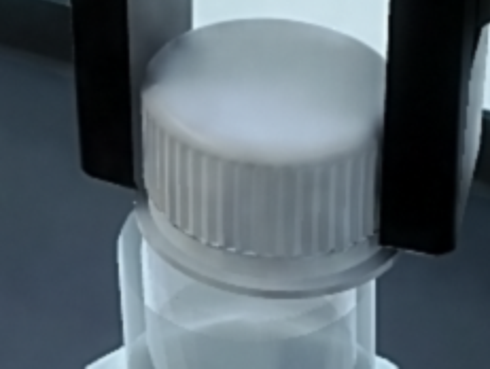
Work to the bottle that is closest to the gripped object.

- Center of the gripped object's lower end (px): [270, 215]
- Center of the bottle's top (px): [248, 245]
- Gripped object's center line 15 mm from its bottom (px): [270, 91]
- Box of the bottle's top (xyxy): [141, 177, 356, 321]
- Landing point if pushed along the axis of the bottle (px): [271, 269]
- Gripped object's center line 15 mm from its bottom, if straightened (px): [269, 97]
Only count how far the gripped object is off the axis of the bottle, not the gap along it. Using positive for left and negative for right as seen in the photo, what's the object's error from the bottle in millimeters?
-2.3 mm
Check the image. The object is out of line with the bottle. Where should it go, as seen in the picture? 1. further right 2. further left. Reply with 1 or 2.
2
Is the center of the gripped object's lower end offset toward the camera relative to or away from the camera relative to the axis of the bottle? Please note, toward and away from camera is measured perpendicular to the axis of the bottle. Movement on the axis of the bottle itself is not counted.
Toward
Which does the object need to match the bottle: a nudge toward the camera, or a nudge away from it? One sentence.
It needs a nudge away from the camera.
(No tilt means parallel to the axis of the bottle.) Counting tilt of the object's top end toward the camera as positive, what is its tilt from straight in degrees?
-4°
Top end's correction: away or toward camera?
toward
